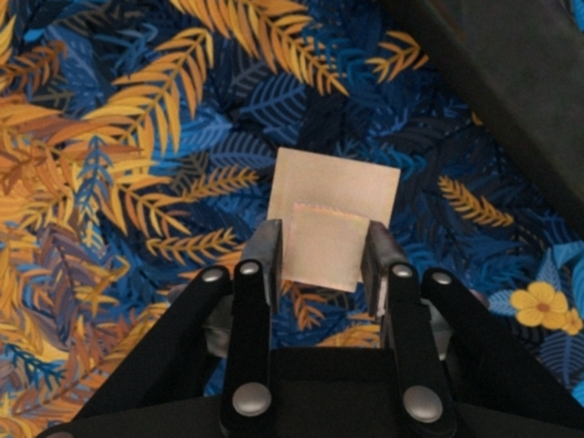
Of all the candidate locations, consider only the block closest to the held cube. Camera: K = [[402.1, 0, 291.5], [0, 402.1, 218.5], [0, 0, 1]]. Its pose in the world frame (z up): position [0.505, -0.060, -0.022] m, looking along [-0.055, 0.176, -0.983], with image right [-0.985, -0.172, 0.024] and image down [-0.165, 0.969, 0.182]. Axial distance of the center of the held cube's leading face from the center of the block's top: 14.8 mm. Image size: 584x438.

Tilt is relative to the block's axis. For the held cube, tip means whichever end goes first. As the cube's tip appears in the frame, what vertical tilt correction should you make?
Tip tilted up
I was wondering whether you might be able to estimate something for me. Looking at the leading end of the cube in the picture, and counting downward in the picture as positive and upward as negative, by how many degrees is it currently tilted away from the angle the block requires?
+4°
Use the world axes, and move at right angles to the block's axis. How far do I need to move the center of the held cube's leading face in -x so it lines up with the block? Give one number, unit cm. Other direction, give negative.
0.3
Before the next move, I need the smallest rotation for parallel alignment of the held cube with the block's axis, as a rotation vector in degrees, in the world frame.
[-3, -5, 0]
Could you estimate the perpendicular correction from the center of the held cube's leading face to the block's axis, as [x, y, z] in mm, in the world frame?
[-3.2, -6.4, 0.0]
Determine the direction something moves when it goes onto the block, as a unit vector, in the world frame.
[0.00, 0.00, -1.00]
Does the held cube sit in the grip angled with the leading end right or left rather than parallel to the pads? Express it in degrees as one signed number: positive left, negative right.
-1
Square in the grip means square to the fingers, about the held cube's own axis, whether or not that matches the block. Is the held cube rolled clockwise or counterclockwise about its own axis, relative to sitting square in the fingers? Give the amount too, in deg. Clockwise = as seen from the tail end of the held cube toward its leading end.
clockwise, 10 deg
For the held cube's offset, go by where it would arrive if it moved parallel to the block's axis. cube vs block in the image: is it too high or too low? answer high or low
low
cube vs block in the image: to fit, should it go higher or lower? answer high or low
high
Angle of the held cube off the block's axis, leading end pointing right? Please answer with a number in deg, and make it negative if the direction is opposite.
5
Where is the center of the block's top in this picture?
(328, 218)
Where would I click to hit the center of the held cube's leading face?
(323, 236)
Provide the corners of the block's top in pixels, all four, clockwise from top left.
(278, 147), (401, 169), (376, 285), (258, 266)
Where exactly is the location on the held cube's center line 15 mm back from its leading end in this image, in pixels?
(323, 242)
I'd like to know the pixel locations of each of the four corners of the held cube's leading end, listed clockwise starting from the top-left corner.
(297, 198), (361, 210), (348, 274), (285, 262)
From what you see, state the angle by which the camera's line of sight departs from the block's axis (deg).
12 deg
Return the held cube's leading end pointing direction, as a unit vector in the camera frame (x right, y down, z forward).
[0.06, -0.11, 0.99]
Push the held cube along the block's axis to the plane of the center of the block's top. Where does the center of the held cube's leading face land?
(320, 230)
